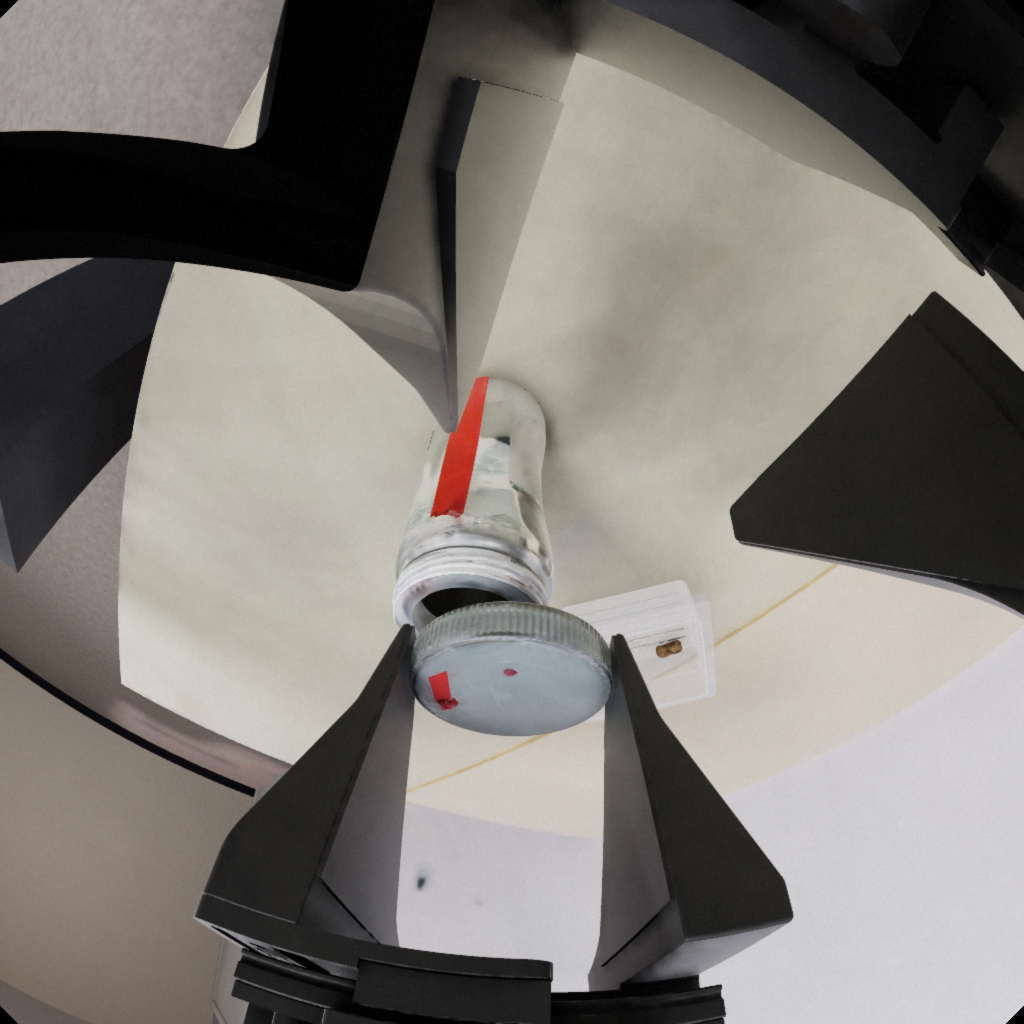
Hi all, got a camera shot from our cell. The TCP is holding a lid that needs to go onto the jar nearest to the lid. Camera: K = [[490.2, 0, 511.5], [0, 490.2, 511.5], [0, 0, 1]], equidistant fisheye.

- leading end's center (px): [511, 662]
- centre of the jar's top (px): [468, 624]
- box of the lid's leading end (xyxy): [413, 599, 609, 708]
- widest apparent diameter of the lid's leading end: 197 px
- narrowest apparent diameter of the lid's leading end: 108 px
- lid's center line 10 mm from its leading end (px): [510, 694]
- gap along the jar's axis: 14 mm
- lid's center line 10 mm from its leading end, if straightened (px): [510, 695]
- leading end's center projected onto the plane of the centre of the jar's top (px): [512, 620]

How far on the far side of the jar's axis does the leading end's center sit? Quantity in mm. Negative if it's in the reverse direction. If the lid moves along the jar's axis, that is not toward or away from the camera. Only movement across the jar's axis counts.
-3

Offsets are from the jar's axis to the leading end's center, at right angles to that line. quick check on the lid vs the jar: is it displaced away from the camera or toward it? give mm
toward the camera, 3 mm

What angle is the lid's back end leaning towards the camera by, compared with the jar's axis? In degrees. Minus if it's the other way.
1.3

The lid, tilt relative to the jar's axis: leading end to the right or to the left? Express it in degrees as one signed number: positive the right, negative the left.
0.4
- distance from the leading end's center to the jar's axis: 13 mm
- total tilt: 1.3 degrees
